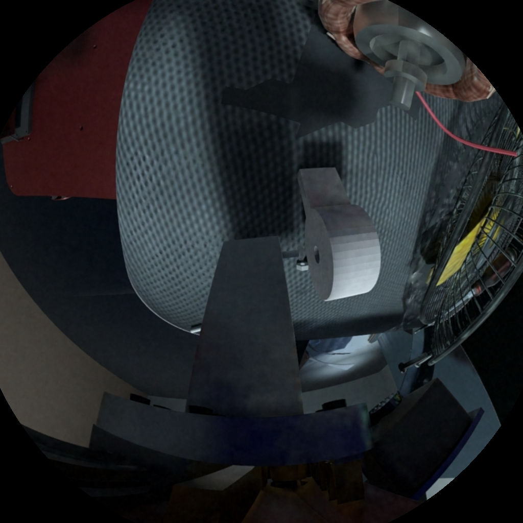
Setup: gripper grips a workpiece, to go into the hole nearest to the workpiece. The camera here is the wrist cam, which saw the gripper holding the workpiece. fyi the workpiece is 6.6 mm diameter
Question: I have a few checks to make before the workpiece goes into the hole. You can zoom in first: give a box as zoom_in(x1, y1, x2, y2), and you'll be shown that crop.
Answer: zoom_in(240, 210, 340, 310)
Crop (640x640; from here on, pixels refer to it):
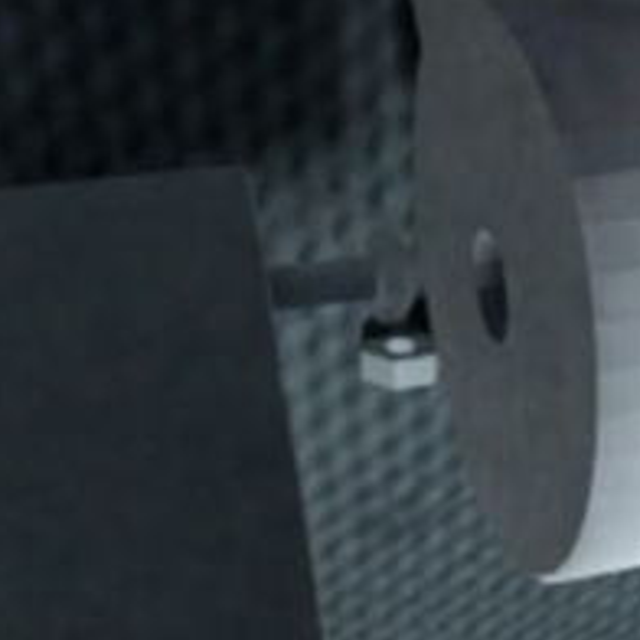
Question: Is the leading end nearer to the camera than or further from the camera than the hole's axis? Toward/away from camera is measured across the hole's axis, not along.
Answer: Further
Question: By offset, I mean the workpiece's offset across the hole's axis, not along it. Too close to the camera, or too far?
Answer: Too far.
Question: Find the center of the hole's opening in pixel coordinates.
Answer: [490, 287]
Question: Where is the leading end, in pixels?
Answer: [411, 271]
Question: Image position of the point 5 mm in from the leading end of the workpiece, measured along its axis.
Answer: [341, 280]
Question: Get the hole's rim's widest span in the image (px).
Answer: 116
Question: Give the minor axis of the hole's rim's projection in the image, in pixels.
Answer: 31
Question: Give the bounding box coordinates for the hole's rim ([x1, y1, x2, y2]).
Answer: [473, 230, 508, 344]
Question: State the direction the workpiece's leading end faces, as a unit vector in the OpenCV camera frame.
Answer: [0.99, -0.12, -0.01]
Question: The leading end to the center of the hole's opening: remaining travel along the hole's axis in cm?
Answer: 0.47 cm
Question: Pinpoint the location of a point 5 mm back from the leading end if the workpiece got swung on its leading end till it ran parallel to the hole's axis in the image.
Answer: [341, 282]
